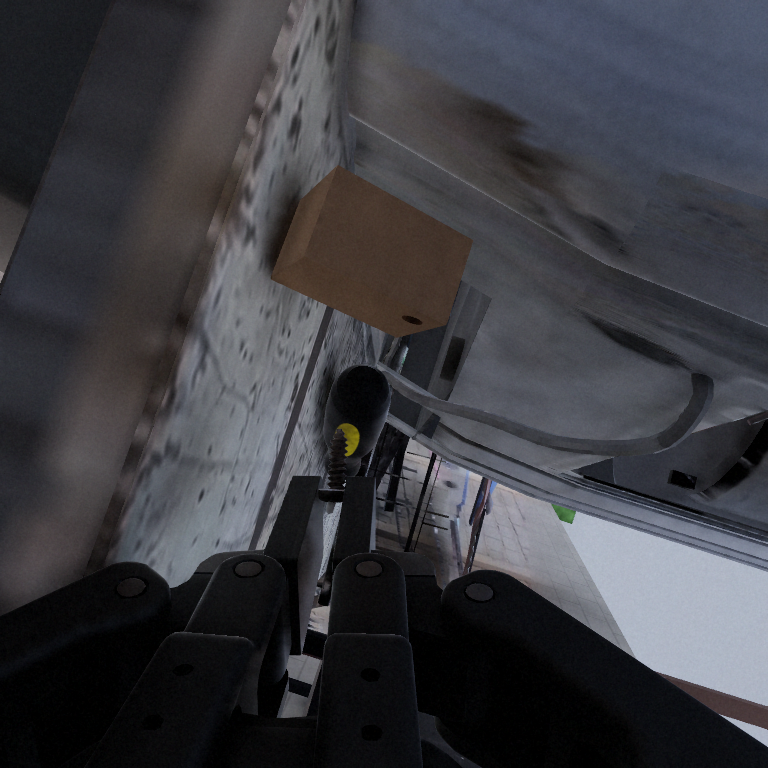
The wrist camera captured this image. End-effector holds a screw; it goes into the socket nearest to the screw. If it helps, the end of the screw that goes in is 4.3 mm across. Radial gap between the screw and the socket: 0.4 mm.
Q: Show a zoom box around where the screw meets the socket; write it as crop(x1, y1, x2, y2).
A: crop(260, 260, 560, 560)
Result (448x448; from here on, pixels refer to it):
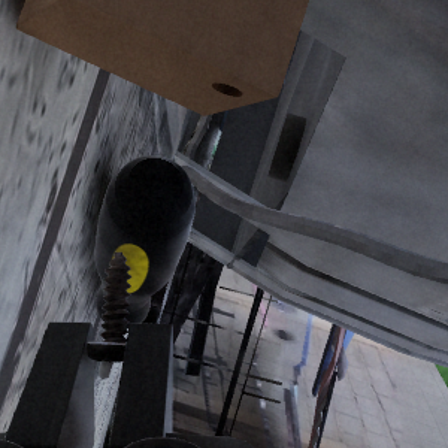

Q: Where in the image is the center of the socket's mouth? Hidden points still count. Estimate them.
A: (227, 89)

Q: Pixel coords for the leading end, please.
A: (118, 252)

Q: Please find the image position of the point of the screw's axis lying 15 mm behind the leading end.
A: (112, 349)

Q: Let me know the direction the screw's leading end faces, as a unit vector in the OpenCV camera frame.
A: [0.05, -0.98, 0.18]

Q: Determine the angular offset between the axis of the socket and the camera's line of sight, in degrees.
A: 73°

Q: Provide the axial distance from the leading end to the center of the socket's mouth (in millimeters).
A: 29.8 mm

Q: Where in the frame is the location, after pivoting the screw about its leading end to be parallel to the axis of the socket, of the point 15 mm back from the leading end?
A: (87, 345)

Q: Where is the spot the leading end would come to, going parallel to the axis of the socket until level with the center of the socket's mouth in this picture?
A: (177, 78)

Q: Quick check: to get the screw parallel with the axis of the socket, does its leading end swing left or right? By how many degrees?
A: right, 15°

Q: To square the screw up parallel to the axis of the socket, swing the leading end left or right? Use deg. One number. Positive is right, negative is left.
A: 15

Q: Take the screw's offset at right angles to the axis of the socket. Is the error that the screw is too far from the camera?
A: Yes

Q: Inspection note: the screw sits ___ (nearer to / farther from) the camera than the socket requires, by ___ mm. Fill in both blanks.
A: Farther from, 2.4 mm

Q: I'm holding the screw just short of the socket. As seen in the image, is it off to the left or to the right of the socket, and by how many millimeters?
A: To the left, 8.1 mm
